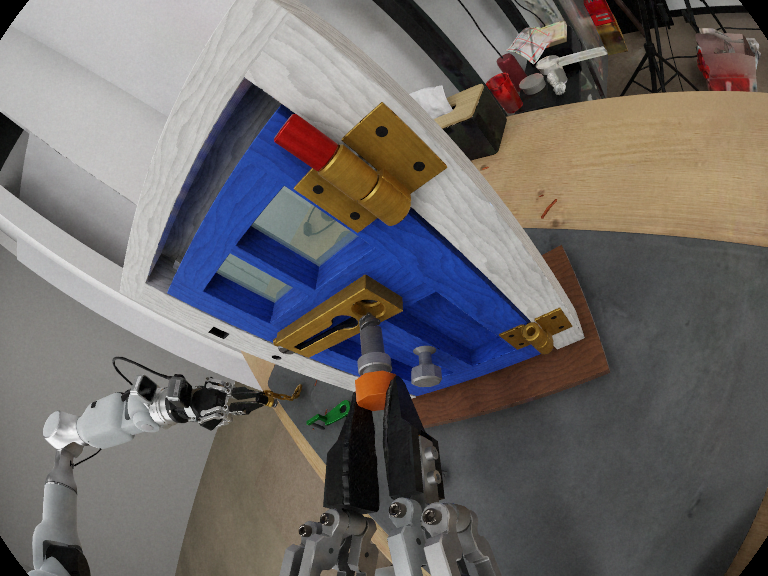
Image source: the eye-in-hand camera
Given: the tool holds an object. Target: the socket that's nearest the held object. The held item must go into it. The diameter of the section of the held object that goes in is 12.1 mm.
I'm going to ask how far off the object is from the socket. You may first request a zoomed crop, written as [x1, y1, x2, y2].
[310, 260, 440, 390]
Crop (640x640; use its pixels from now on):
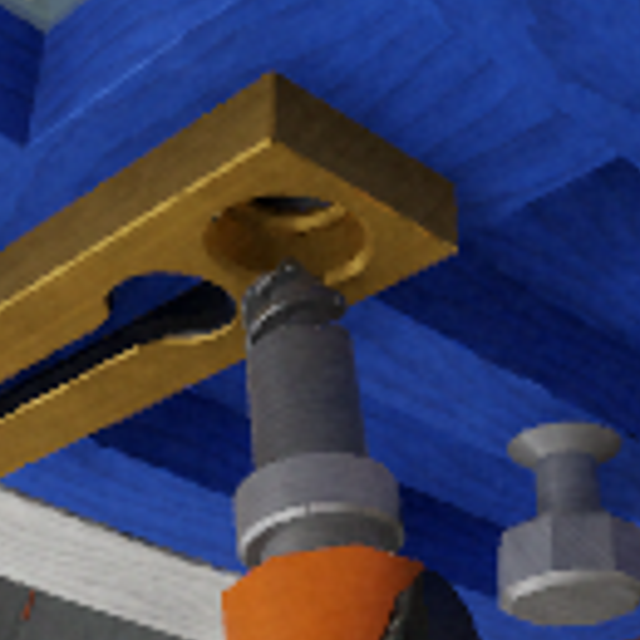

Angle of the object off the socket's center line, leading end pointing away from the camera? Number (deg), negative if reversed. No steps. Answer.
+7

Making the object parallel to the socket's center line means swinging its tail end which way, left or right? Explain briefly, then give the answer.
Leading end at (289, 261)
30 mm back along its center line: (314, 482)
If it were straight, that would be at (281, 498)
The difference has a component of 32.1 px right
At about 9.55 px/mm, that's 32.1 / 9.55 = 3.4 mm
Its tail end leans asin(3.4 / 30) = 7° that way, so its leading end points left
Final answer: Left
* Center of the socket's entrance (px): (288, 241)
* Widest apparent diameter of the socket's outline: 154 px
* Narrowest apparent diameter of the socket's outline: 85 px
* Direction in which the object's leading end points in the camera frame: [-0.12, -0.72, 0.69]
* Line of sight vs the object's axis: 51 deg
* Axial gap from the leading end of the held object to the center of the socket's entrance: 1.5 mm
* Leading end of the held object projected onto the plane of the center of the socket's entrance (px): (289, 250)
